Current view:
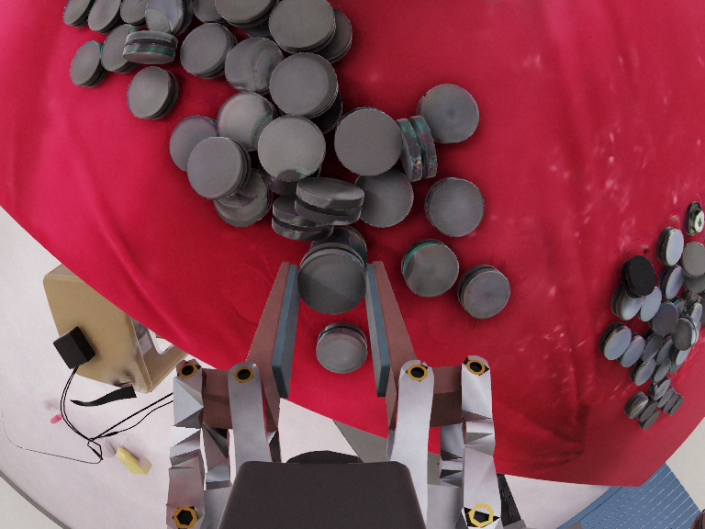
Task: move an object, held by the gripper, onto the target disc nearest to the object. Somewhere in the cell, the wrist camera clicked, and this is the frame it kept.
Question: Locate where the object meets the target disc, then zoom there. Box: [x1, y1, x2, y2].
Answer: [260, 200, 370, 310]
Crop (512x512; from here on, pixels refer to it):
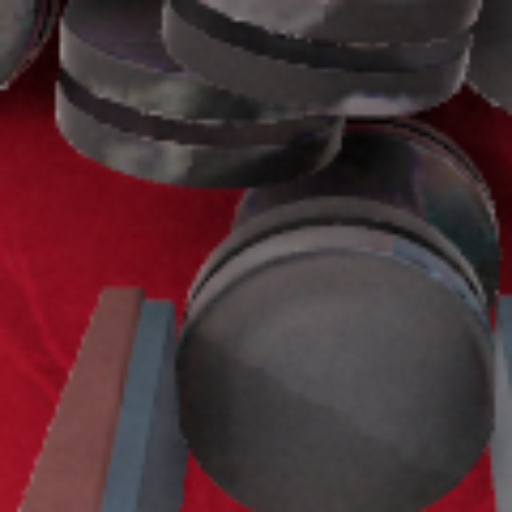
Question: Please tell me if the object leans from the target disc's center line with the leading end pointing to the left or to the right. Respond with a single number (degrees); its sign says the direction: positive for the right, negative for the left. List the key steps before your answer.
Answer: Leading end at [336, 337]
10 mm back along its center line: [336, 383]
If it were straight, that would be at [330, 372]
The difference has a component of 7.3 px to the right
At about 9.89 px/mm, that's 7.3 / 9.89 = 0.7 mm
Its back end leans asin(0.7 / 10) = 4° that way, so its leading end points to the left
Final answer: -4
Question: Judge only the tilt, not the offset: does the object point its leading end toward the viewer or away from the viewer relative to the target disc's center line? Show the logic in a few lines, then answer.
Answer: If it were straight, the object would be seen about 21° from end-on
It's seen about 28° from end-on
Its back end leans 28 - 21 = 7° away from the viewer, so its leading end points toward the viewer
Final answer: toward
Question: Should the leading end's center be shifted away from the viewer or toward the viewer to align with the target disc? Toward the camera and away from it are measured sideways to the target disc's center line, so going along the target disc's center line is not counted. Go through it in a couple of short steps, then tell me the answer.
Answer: Leading end at [336, 337], target disc at [363, 266]
Gap along the axis ≈ 20.0 mm
Pushed straight on, it lands at [345, 278]
Its miss has a component of 14.7 px away from the viewer
Scale that way ≈ 7.92 px/mm
Offset = 14.7 / 7.92 = 1.9 mm
Final answer: toward
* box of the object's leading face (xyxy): [183, 195, 489, 466]
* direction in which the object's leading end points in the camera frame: [-0.06, -0.44, 0.90]
